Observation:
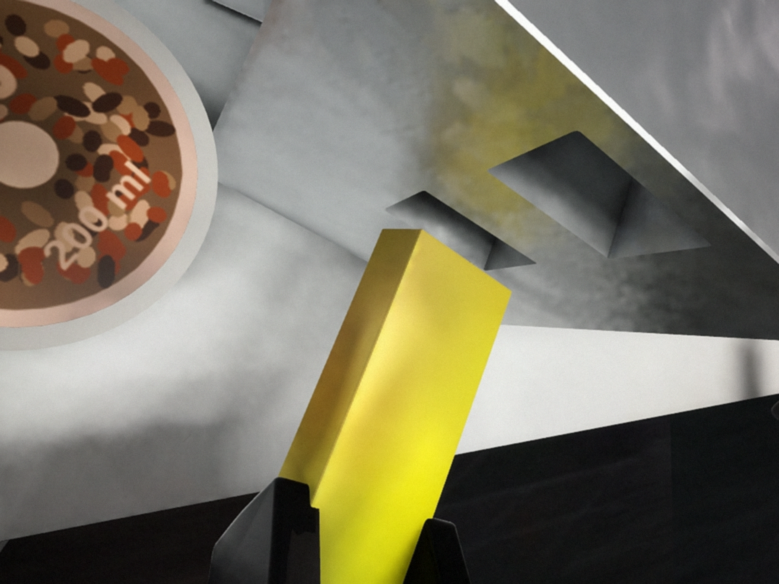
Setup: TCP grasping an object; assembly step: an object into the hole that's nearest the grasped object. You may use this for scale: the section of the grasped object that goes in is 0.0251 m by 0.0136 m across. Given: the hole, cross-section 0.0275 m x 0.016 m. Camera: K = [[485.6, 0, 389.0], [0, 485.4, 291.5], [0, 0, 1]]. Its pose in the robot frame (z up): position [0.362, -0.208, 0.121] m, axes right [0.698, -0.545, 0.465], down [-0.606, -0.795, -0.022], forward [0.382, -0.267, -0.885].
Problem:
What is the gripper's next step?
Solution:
Roll the object 9° counterclockwise, as seen from its back end. Then guide it straight in.

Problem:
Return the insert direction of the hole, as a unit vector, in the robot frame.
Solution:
[0.88, 0.47, 0.00]

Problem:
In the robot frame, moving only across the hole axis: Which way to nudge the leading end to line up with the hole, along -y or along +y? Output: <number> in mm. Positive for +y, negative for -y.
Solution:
-0.2

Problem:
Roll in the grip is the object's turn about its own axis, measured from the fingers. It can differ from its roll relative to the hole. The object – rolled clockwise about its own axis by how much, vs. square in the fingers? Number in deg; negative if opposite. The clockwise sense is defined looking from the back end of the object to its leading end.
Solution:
7

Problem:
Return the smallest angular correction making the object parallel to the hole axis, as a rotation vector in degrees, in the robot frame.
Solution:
[-1, 2, 0]
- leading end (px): [449, 257]
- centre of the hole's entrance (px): [458, 236]
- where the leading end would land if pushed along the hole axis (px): [457, 235]
